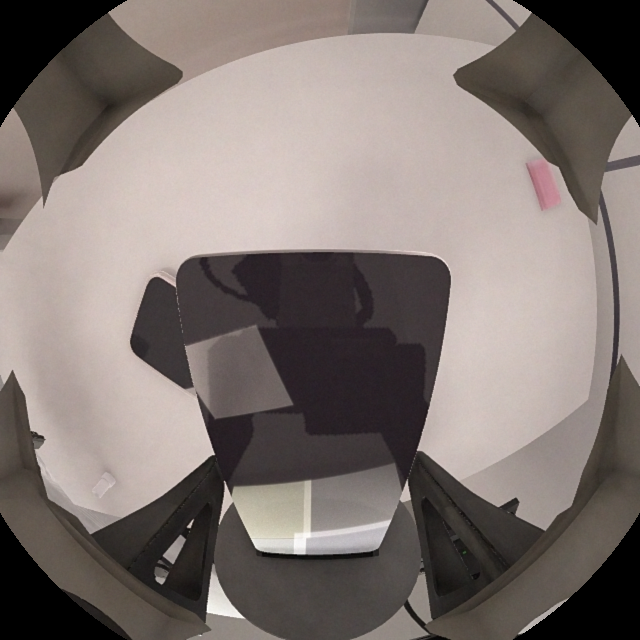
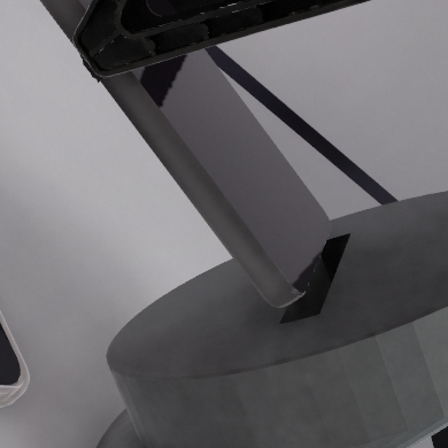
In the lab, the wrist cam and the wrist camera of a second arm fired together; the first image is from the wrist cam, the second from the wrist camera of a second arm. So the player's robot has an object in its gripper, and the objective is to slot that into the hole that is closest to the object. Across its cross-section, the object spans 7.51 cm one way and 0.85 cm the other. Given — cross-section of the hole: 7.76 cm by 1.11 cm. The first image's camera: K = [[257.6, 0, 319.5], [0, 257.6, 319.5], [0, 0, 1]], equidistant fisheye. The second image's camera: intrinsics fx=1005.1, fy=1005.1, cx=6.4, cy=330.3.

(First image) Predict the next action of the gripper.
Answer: Swing the object's rear end 16° toward the bottom of the picture, pivoting on its leading end. Move the object 2 mm toward the bottom of the picture. Then slide it straight in.
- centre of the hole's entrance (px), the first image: x=317, y=552
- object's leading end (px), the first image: x=317, y=549
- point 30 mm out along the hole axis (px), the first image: x=317, y=548
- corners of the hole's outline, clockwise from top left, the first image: x=257, y=540, x=377, y=540, x=379, y=555, x=255, y=555
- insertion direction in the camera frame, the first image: [-0.01, 0.83, 0.56]
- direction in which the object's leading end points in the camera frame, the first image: [0.00, 0.95, 0.31]
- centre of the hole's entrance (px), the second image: x=318, y=274
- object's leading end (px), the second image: x=308, y=266
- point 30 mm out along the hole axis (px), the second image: x=284, y=180
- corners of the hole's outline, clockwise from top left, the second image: x=317, y=242, x=351, y=232, x=319, y=314, x=278, y=325
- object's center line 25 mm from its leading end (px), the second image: x=258, y=199
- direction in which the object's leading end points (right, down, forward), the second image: [0.61, 0.79, 0.06]
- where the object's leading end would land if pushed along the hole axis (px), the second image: x=312, y=276
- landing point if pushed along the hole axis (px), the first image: x=317, y=549
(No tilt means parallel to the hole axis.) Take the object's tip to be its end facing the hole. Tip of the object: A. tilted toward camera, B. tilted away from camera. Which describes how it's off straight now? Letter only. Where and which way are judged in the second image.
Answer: A
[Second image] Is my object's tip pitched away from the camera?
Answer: No.
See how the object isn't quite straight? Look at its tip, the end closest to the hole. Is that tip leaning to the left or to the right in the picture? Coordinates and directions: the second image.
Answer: Right
